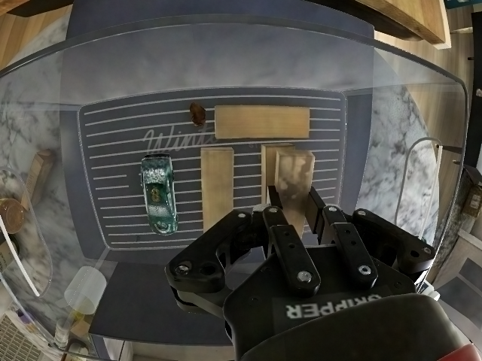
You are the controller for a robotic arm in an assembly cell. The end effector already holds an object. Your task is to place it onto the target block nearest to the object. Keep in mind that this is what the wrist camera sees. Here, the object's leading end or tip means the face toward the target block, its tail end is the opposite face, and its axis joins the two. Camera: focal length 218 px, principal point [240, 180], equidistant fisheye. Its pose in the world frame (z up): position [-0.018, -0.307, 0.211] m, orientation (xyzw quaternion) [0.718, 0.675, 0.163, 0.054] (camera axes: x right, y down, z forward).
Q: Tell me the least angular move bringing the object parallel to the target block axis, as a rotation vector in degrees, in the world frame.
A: [-11, -8, 0]
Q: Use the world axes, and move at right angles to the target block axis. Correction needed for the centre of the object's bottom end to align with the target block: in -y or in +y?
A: -y
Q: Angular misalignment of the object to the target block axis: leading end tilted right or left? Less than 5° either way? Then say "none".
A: right
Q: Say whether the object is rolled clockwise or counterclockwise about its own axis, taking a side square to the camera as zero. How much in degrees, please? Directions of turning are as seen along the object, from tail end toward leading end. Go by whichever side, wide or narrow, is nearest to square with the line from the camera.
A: 23° clockwise
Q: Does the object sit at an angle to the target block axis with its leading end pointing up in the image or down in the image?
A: up
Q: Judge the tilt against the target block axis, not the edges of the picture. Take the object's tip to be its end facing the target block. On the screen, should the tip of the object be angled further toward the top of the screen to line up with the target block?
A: No
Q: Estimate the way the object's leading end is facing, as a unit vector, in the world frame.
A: [-0.13, 0.19, -0.97]
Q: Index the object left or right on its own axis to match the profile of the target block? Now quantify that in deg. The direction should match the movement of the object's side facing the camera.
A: 1° left
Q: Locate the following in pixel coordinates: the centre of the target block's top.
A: [280, 190]
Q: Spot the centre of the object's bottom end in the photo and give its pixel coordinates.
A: [289, 194]
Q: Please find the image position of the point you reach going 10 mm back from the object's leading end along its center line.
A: [291, 200]
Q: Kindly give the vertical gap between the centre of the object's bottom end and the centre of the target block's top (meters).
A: 0.009
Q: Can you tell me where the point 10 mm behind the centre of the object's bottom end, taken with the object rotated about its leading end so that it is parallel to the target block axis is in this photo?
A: [293, 198]
